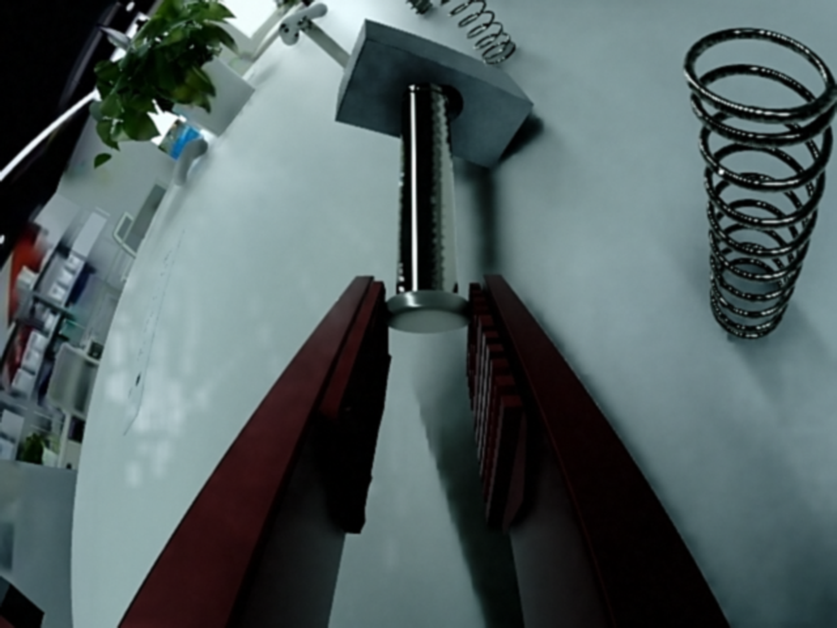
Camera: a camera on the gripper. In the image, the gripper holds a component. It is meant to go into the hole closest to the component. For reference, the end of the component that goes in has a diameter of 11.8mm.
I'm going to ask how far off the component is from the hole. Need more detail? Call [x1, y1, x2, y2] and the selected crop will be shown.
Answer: [340, 20, 560, 240]
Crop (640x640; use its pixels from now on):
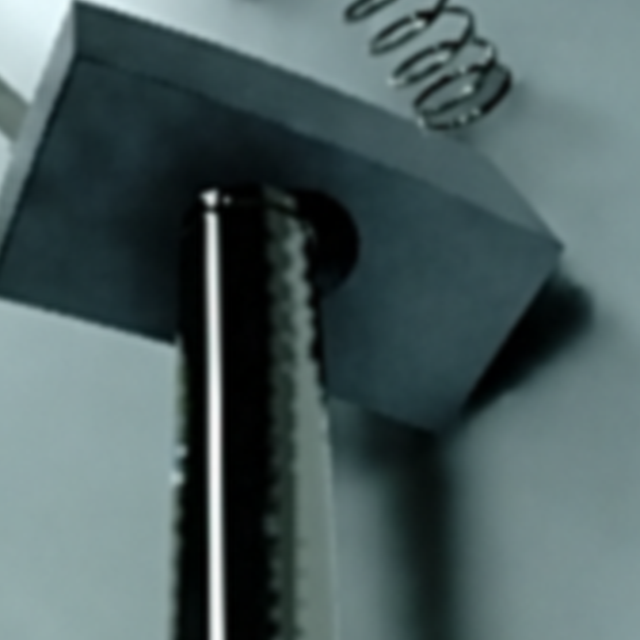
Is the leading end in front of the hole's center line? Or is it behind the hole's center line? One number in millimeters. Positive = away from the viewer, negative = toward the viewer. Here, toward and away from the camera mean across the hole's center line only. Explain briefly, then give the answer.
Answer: Leading end at (247, 231), hole at (293, 249)
Gap along the axis ≈ 2.5 mm
Pushed straight in, it lands at (244, 221)
Its miss has a component of 42.3 px toward the viewer
Scale that way ≈ 9.56 px/mm
Offset = 42.3 / 9.56 = 4.4 mm
Final answer: -4.4
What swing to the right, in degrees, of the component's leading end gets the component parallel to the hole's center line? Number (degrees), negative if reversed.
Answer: -12
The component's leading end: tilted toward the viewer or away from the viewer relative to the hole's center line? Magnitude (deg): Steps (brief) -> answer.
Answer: Leading end at (247, 231)
30 mm back along its center line: (251, 497)
If it were straight, that would be at (305, 404)
The difference has a component of 82.8 px away from the viewer
At about 11.35 px/mm, that's 82.8 / 11.35 = 7.3 mm
Its tail end leans asin(7.3 / 30) = 14° that way, so its leading end points toward the viewer
Final answer: 14° toward
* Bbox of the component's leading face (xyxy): [181, 182, 314, 278]
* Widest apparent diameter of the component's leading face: 134 px
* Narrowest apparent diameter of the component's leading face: 96 px
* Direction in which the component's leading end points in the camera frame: [0.00, -0.95, 0.30]
